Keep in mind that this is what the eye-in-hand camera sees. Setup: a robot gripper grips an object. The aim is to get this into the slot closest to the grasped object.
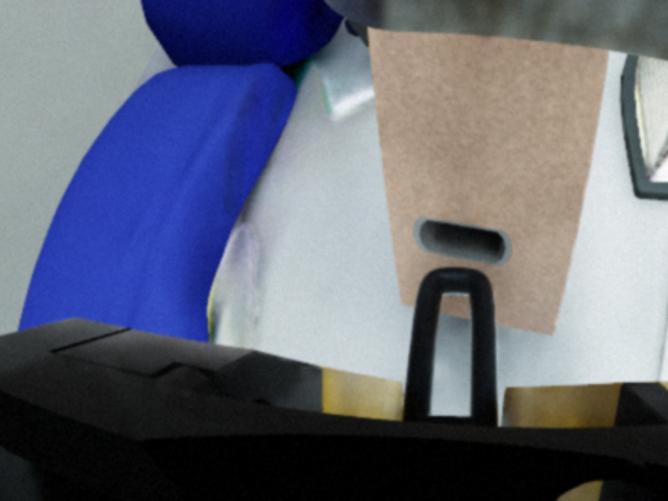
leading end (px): x=456, y=270
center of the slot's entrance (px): x=461, y=241
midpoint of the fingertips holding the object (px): x=450, y=411
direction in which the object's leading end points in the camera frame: [0.04, -0.79, 0.61]
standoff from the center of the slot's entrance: 4 mm
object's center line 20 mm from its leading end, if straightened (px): x=433, y=330
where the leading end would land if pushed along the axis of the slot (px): x=460, y=259

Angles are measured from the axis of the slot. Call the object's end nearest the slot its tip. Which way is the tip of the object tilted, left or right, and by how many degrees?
Left, 15 degrees

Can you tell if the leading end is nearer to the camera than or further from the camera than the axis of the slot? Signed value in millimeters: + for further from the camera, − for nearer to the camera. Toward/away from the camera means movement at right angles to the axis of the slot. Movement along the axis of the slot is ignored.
6

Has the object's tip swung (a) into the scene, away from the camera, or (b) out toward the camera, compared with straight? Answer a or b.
b

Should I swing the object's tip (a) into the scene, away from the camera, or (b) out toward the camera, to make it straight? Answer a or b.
a
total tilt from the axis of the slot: 16°
